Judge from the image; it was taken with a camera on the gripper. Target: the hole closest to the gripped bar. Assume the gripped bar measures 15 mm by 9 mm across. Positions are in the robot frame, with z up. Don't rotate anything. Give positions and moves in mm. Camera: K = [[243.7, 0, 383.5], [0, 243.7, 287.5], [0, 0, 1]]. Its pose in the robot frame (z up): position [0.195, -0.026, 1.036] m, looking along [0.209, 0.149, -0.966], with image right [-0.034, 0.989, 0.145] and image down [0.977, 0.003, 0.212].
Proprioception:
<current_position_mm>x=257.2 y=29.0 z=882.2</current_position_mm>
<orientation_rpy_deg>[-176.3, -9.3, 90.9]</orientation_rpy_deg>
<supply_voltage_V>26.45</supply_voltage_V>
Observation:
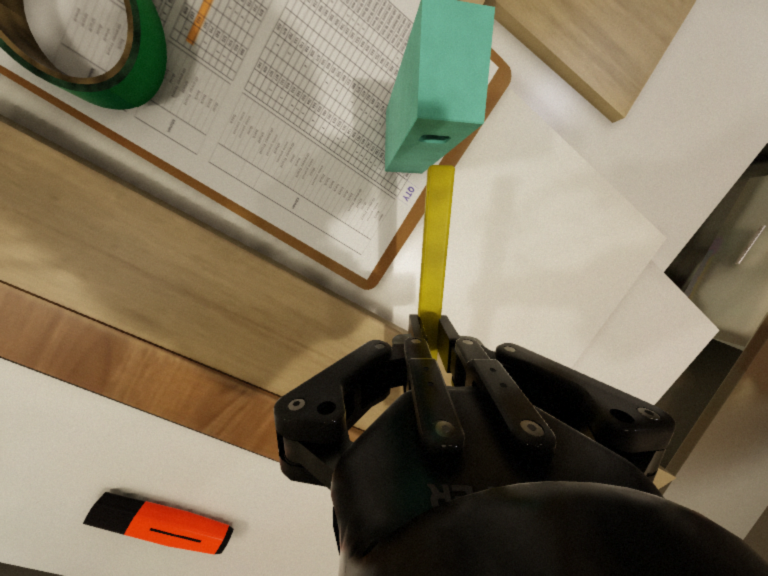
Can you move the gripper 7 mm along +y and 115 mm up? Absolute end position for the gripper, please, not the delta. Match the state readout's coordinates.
x=257.2 y=36.0 z=997.2
